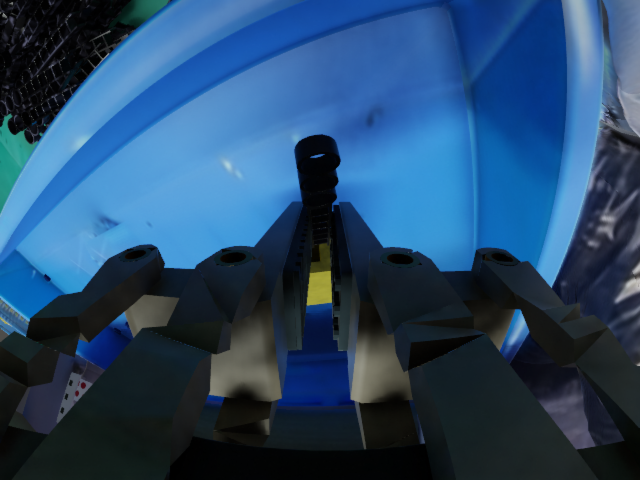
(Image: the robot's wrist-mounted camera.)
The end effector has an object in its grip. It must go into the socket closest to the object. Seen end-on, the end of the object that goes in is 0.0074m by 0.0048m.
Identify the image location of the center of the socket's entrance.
(305, 252)

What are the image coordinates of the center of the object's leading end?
(319, 241)

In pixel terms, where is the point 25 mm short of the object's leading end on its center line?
(319, 220)

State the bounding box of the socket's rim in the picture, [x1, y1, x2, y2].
[290, 241, 321, 264]

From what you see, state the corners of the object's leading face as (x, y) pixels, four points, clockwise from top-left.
(310, 237), (327, 235), (329, 245), (312, 248)

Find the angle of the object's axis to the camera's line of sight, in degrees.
17

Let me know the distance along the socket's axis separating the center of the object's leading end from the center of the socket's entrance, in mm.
5.8

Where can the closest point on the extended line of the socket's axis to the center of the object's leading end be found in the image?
(304, 246)

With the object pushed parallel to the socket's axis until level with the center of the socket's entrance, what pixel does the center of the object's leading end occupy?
(320, 248)

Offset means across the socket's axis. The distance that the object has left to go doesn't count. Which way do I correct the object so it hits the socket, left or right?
left

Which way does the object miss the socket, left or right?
right

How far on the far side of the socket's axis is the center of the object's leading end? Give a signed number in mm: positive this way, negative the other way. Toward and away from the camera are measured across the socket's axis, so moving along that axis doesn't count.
1.4

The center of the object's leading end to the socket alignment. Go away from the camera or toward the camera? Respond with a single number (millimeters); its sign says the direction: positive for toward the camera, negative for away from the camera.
1.4

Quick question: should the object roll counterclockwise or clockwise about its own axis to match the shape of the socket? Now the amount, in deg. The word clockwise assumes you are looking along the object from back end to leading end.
3° clockwise

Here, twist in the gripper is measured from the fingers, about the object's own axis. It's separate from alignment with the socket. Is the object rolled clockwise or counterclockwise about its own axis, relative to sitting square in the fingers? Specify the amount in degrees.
10° counterclockwise

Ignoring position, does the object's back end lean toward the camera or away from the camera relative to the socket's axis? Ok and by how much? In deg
13° toward
